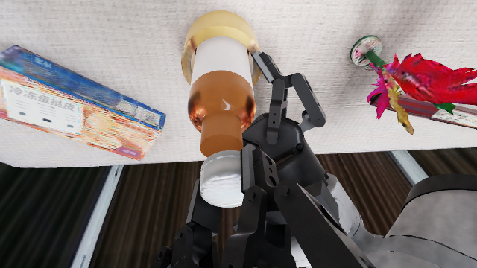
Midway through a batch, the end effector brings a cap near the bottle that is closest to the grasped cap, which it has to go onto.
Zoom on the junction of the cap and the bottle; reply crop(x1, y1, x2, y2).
crop(180, 120, 300, 240)
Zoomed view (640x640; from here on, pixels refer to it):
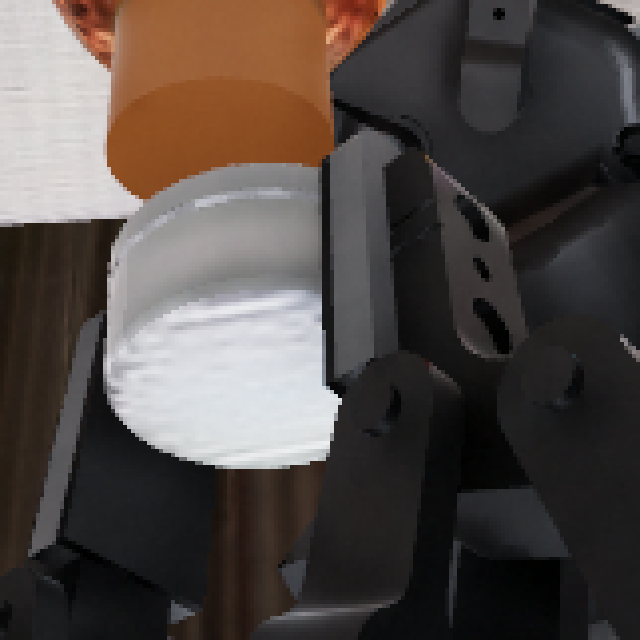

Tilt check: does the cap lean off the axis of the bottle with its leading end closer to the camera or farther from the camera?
farther

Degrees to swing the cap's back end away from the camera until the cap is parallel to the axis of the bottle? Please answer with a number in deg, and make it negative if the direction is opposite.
7

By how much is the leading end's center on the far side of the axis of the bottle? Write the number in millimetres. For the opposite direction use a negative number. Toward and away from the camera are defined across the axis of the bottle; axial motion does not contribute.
-0.2

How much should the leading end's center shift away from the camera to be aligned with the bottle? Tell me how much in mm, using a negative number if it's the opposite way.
0.2

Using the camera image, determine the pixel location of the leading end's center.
(262, 266)

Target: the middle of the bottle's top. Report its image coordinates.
(220, 153)

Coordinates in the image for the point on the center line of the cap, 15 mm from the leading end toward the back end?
(266, 360)

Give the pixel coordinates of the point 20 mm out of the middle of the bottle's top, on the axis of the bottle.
(222, 268)

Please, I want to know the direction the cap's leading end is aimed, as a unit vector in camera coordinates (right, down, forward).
[-0.07, -0.65, 0.75]

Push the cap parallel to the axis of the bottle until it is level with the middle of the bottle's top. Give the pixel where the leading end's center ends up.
(257, 151)

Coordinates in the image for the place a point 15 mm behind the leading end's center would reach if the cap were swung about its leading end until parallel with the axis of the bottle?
(266, 367)
